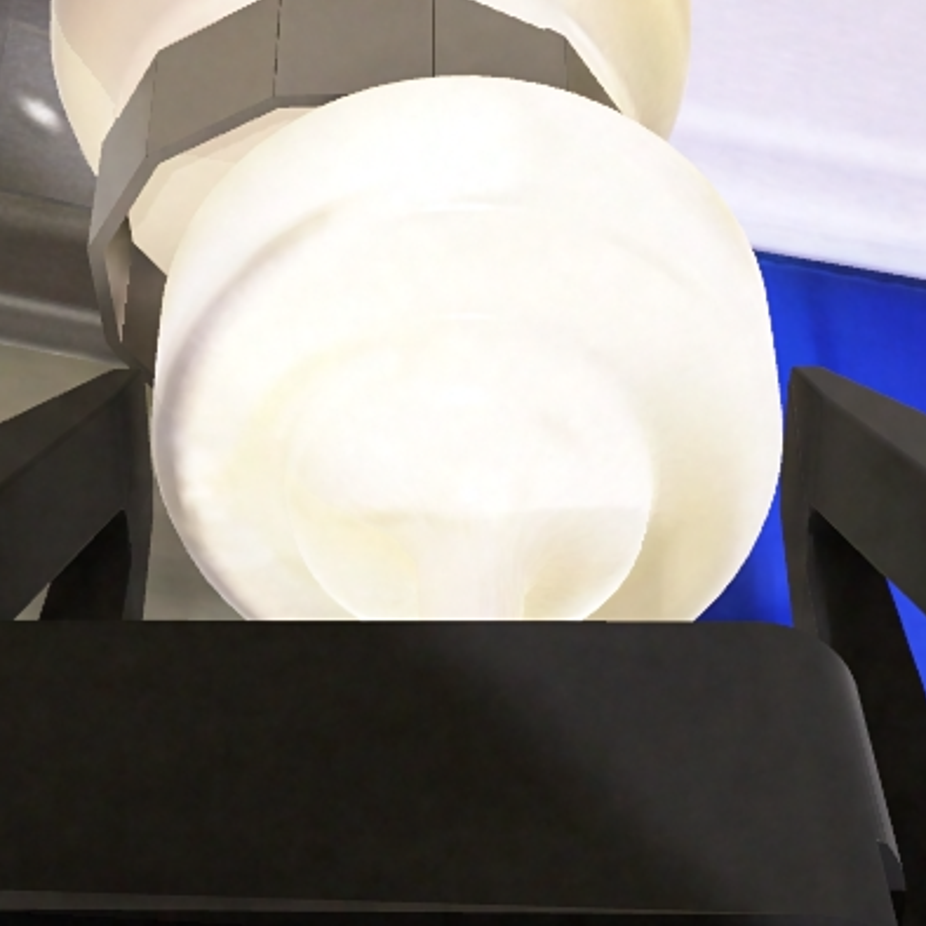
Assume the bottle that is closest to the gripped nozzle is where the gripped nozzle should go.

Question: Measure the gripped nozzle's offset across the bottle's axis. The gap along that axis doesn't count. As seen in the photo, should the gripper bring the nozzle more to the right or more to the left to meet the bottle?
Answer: It should bring it more to the left.

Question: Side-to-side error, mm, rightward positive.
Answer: 9 mm

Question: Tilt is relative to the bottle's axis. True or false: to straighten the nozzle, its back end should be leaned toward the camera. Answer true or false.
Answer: false

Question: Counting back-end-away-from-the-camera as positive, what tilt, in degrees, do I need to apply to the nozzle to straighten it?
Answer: 10.5 degrees

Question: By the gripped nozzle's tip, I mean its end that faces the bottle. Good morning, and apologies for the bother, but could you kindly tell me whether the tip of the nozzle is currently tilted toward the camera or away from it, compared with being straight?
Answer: Away
